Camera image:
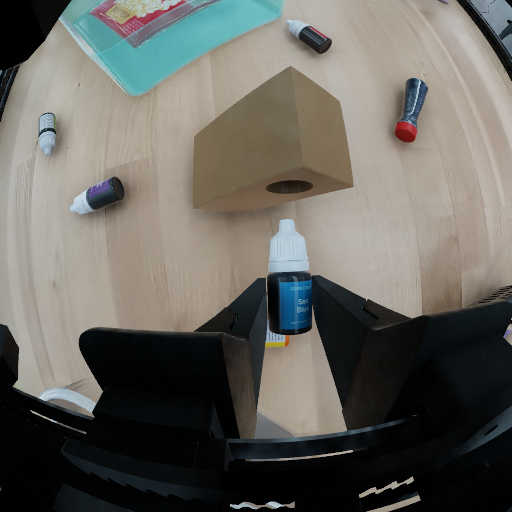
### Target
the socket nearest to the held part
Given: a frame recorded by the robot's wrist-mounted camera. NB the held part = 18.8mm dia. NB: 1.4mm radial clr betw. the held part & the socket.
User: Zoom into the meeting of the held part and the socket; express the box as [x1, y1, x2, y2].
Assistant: [150, 130, 410, 390]
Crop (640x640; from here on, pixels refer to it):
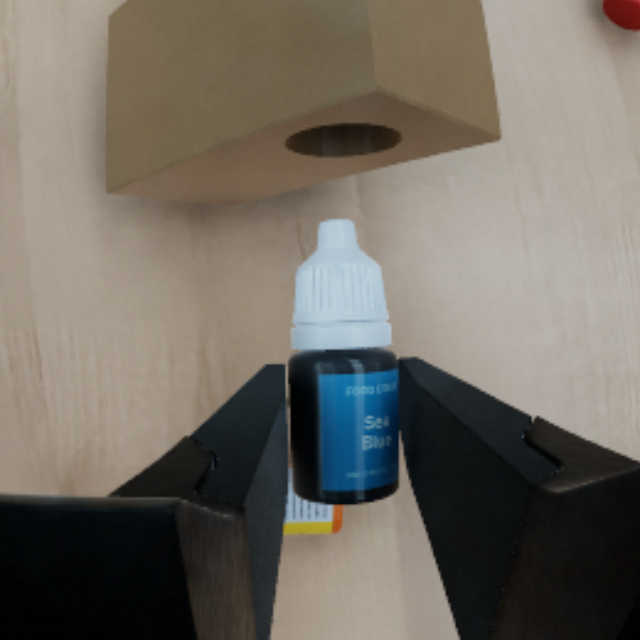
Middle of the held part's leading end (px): [336, 221]
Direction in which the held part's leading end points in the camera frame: [-0.04, -1.00, 0.02]
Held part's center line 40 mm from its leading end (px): [345, 452]
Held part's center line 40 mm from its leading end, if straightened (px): [345, 452]
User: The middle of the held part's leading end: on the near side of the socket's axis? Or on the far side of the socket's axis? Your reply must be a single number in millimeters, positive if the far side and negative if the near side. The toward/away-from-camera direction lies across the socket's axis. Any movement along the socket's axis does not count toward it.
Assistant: -3.3
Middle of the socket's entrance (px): [343, 141]
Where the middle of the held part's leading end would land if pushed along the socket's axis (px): [331, 137]
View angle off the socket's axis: 73.8°
